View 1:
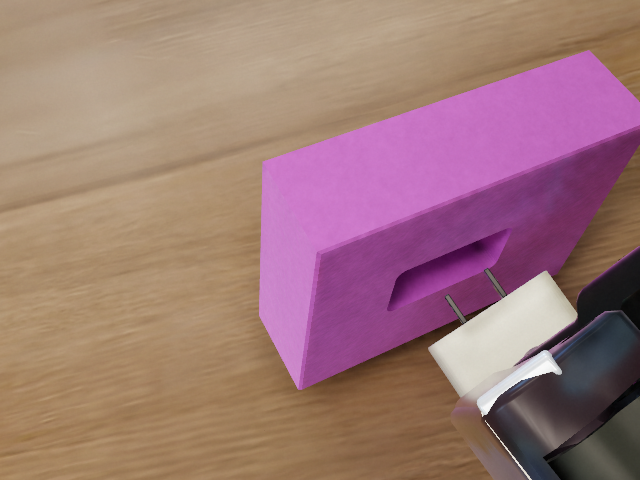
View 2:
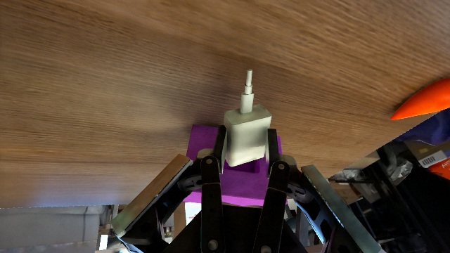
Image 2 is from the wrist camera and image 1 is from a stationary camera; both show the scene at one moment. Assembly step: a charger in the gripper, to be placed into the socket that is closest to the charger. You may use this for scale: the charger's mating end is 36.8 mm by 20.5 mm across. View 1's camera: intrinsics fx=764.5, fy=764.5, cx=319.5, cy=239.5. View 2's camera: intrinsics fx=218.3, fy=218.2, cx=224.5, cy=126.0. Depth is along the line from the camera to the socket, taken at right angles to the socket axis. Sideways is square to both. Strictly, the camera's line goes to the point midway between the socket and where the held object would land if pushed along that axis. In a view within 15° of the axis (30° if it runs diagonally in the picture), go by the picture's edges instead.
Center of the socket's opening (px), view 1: (449, 270)
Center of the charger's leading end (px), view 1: (465, 282)
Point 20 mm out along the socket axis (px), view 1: (489, 328)
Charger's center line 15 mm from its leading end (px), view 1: (498, 329)
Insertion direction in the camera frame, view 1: [-0.46, -0.75, 0.47]
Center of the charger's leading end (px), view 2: (242, 161)
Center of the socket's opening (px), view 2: (241, 161)
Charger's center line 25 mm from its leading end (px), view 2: (244, 142)
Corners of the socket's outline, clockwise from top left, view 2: (223, 150), (259, 154), (260, 173), (222, 168)
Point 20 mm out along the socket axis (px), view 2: (245, 151)
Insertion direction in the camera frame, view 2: [-0.14, 0.61, 0.78]
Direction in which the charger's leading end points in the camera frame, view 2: [-0.02, 0.80, 0.61]
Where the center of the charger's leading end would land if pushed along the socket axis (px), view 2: (241, 164)
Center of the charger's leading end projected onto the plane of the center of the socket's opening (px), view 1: (452, 263)
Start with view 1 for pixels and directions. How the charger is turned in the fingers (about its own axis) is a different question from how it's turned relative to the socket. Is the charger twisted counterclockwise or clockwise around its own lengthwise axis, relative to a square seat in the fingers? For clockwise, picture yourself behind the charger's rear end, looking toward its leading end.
Counterclockwise
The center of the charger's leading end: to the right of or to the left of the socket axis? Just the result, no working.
Right
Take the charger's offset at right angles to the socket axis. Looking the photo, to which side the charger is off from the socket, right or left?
Right
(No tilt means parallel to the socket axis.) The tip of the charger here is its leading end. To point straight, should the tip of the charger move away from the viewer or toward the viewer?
away
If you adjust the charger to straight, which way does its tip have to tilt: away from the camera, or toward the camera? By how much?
Away from the camera, 16.1 degrees
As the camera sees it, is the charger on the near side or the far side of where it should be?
the near side
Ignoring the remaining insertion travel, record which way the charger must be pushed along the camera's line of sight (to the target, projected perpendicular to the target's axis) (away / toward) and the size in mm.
Away, 3 mm
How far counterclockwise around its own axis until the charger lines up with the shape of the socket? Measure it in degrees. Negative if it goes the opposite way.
-25.5
